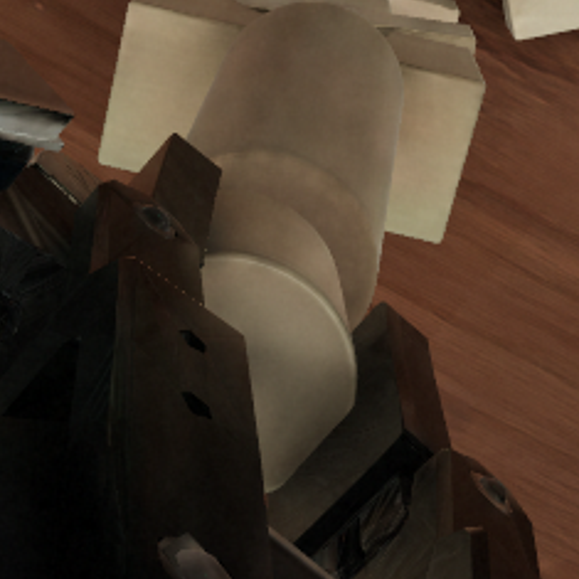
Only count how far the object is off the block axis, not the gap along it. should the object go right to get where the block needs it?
yes
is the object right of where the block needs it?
no
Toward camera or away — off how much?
3 mm away from the camera.
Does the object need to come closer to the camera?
Yes.
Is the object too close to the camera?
No.
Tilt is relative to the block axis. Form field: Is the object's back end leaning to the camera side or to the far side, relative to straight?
The back end leans 4° to the camera side.
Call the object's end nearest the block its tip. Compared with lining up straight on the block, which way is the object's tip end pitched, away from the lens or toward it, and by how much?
Away from the lens, 4°
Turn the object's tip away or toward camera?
toward
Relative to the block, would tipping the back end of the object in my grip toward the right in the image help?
No
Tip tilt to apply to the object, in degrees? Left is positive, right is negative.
-3°
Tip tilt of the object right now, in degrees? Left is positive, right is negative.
+3°
